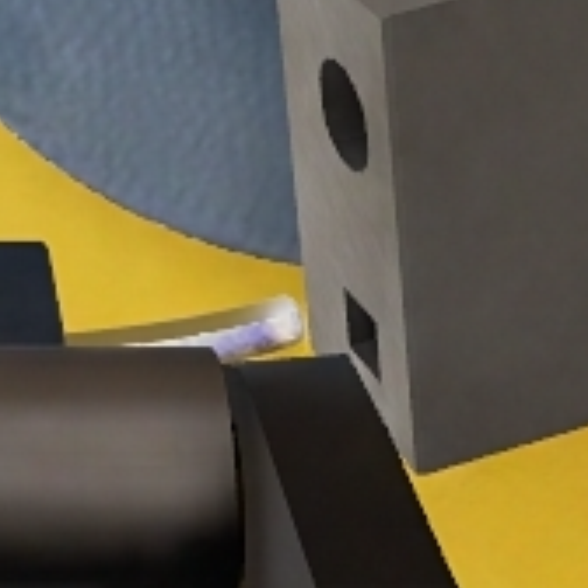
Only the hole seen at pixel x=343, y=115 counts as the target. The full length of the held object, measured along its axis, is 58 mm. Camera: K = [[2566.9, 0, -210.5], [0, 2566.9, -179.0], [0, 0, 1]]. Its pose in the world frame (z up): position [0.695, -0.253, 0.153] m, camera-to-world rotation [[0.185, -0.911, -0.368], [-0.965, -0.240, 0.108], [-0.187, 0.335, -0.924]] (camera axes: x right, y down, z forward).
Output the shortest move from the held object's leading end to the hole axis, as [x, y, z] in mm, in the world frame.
[7.7, 6.3, -7.0]

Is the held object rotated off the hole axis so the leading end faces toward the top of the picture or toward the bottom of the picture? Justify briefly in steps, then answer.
Leading end at (301, 320)
10 mm back along its center line: (152, 339)
If it were straight, that would be at (157, 361)
The difference has a component of 22.5 px toward the top of the picture
At about 15.98 px/mm, that's 22.5 / 15.98 = 1.4 mm
Its rear end leans asin(1.4 / 10) = 8° that way, so its leading end points toward the bottom of the picture
So: Down

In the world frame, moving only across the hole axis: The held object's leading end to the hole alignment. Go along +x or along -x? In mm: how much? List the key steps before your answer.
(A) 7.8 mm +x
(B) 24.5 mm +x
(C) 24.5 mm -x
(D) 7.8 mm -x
Move toward the bottom of the picture ≈ -12.0 mm, along [-0.74, -0.50, 0.45]
Move to the far side ≈ 1.9 mm, along [-0.59, 0.16, -0.79]
x: -12.0 × -0.74 + 1.9 × -0.59 = 7.8 mm
So: A

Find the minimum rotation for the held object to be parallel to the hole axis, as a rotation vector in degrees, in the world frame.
[5, -1, 6]

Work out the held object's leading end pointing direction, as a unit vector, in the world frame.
[0.23, -0.91, -0.34]

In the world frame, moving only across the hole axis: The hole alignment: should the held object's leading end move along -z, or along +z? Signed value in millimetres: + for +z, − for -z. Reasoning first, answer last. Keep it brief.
Move toward the bottom of the picture ≈ -12.0 mm, along [-0.74, -0.50, 0.45]
Move to the far side ≈ 1.9 mm, along [-0.59, 0.16, -0.79]
z: -12.0 × 0.45 + 1.9 × -0.79 = -6.9 mm
So: -6.9

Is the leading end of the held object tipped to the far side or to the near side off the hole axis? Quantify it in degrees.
1° to the near side

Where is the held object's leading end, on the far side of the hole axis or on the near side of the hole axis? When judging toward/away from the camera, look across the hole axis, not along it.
Near side
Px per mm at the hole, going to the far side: 5.2
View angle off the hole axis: 70°
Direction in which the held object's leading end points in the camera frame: [0.99, -0.10, 0.13]
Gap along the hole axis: 7.6 mm
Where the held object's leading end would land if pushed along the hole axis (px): (409, 289)
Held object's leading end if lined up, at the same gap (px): (238, 144)
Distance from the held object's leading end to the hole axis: 12.2 mm
